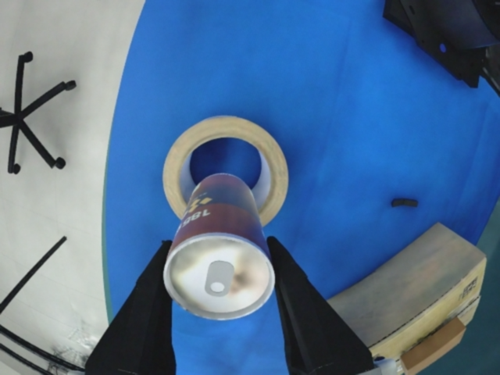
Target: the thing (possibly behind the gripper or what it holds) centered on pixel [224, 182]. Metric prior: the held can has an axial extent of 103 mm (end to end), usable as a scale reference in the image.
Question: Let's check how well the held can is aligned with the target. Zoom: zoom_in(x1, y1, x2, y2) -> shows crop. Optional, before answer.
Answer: zoom_in(80, 110, 330, 360)
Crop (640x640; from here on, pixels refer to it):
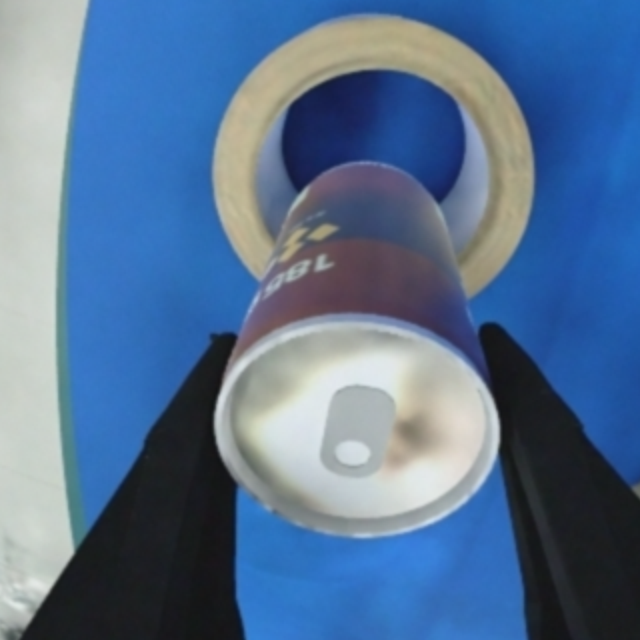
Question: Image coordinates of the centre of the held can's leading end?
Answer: (366, 235)
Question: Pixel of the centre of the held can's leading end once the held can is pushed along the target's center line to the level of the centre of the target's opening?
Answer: (366, 231)
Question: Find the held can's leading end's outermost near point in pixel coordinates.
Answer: (368, 161)
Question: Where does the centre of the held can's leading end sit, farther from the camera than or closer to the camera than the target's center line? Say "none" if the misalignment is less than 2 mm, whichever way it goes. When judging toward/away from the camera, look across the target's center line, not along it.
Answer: farther
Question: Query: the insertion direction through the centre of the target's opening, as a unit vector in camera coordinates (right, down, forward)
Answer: [-0.09, -0.32, 0.94]
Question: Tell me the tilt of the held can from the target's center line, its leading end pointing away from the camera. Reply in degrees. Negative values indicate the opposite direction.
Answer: +1.1
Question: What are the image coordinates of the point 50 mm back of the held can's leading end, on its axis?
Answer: (362, 307)
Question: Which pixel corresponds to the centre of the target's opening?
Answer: (371, 185)
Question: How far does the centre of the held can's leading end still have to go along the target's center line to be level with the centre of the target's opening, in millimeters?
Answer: 4.3 mm
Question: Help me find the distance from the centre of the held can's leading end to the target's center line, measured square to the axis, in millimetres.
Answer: 16.2 mm
